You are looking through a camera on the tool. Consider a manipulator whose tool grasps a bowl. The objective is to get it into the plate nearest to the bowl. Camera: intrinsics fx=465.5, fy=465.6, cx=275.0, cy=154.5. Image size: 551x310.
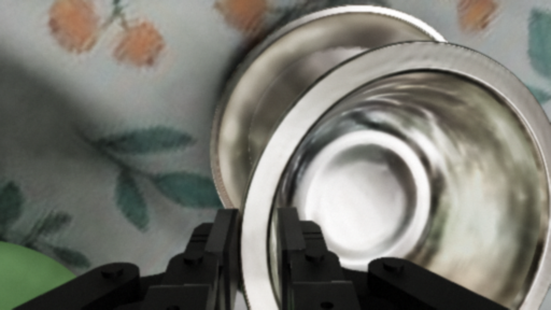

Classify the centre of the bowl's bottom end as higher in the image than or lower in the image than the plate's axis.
lower
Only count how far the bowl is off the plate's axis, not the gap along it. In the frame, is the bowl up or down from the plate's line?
It's down from the line in the frame.
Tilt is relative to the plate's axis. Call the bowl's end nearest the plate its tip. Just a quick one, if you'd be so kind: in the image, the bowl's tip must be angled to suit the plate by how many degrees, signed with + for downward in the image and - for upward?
-13.9°
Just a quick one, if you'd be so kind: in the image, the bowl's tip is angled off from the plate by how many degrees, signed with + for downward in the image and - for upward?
+13.9°
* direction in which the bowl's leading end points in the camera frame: [-0.29, -0.12, 0.95]
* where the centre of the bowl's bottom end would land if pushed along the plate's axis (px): (341, 174)
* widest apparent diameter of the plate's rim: 264 px
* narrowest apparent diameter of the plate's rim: 234 px
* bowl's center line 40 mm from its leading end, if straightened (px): (397, 254)
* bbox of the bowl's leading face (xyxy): [287, 125, 430, 279]
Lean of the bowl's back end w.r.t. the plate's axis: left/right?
right
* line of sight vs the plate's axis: 27.4 deg
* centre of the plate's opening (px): (349, 149)
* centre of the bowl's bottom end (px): (362, 204)
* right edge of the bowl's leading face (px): (430, 196)
